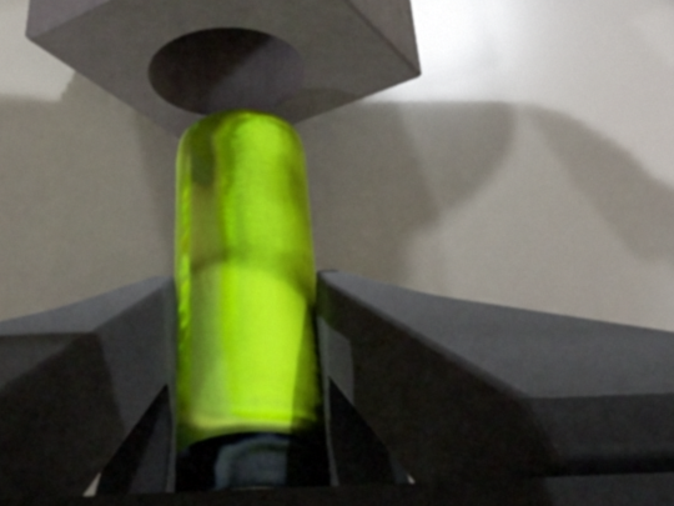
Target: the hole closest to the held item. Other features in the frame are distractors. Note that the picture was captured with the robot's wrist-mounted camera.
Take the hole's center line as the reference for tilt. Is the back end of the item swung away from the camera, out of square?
No

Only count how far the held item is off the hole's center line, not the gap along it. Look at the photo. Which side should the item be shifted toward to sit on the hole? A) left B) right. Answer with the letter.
A

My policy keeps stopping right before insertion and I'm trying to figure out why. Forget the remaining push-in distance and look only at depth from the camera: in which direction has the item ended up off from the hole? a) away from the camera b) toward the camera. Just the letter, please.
a

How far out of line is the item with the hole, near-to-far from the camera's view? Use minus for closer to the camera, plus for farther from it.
+4.8 mm

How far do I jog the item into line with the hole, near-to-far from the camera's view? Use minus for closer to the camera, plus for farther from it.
-4.8 mm
